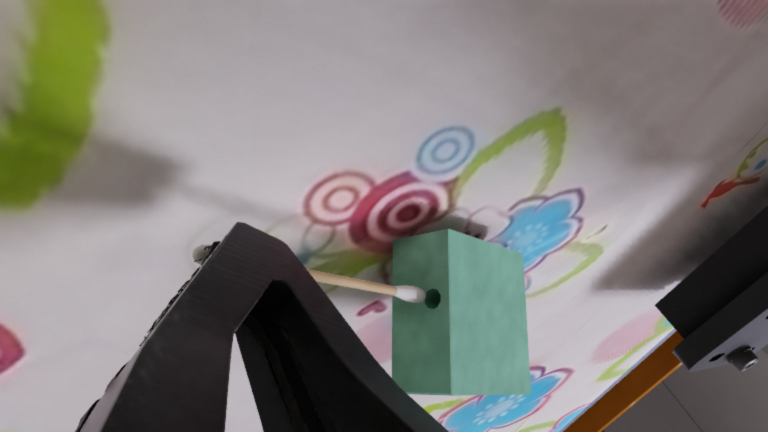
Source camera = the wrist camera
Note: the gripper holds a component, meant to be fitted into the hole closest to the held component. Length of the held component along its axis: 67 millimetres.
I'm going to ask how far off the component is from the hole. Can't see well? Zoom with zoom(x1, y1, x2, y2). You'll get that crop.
zoom(300, 210, 450, 360)
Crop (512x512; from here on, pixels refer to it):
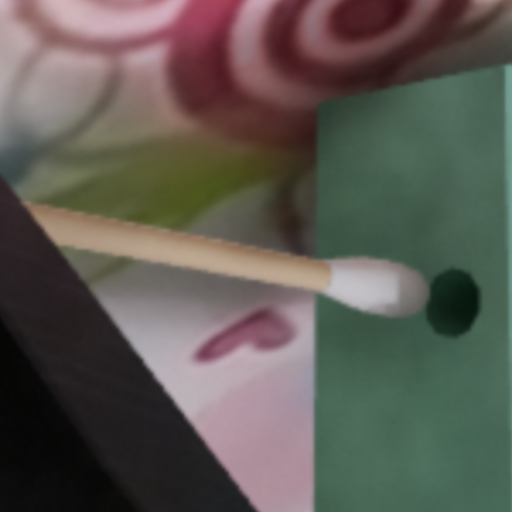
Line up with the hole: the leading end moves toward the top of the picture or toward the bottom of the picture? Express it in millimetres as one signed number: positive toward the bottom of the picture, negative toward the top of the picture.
0.2
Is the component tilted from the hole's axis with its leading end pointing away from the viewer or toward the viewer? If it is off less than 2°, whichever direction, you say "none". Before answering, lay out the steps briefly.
Leading end at (422, 295)
30 mm back along its center line: (141, 241)
If it were straight, that would be at (137, 242)
The difference has a component of 3.6 px toward the viewer
At about 10.35 px/mm, that's 3.6 / 10.35 = 0.3 mm
Its tail end leans asin(0.3 / 30) = 1° that way, so its leading end points away from the viewer
=> none
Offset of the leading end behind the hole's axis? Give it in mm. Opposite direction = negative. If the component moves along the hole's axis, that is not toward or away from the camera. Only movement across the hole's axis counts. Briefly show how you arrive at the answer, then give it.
Leading end at (422, 295), hole at (452, 303)
Gap along the axis ≈ 0.2 mm
Pushed straight in, it lands at (424, 295)
Its miss has a component of 29.1 px away from the viewer
Scale that way ≈ 10.34 px/mm
Offset = 29.1 / 10.34 = 2.8 mm
=> 2.8
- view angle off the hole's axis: 38°
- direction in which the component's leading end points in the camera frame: [0.66, 0.22, 0.72]
